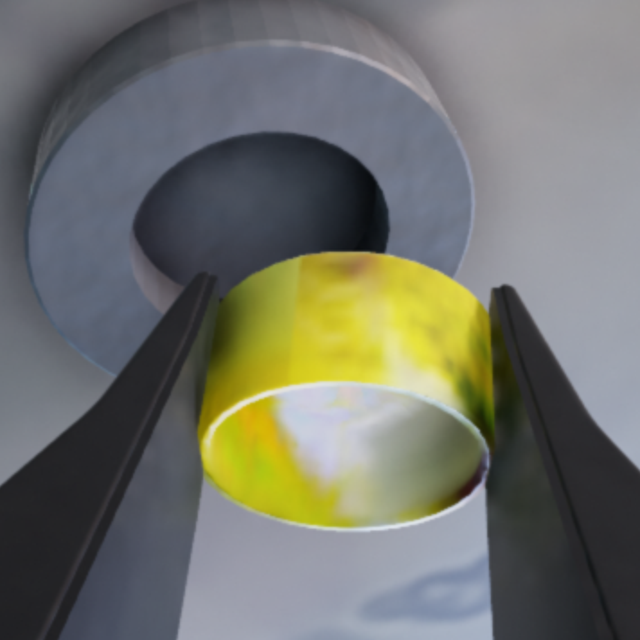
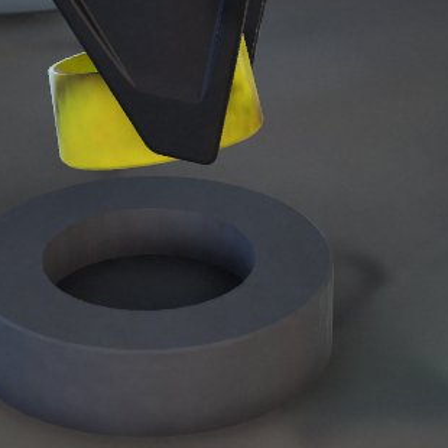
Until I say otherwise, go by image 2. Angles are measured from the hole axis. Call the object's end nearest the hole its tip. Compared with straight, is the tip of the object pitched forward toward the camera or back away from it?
The tip is pitched forward toward the camera.

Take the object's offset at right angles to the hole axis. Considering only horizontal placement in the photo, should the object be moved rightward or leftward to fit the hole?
It should be moved leftward.

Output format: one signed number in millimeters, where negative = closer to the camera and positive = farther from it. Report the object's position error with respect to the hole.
-9.7

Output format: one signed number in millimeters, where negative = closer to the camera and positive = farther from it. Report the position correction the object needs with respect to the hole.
9.7

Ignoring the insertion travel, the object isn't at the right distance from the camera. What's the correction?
Move it farther from the camera.

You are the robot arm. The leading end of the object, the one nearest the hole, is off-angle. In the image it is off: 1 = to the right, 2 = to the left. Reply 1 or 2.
1

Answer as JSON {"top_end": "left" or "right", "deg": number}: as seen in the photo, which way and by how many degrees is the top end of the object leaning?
{"top_end": "left", "deg": 9}

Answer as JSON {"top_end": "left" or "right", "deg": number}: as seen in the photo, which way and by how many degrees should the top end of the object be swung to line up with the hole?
{"top_end": "right", "deg": 9}
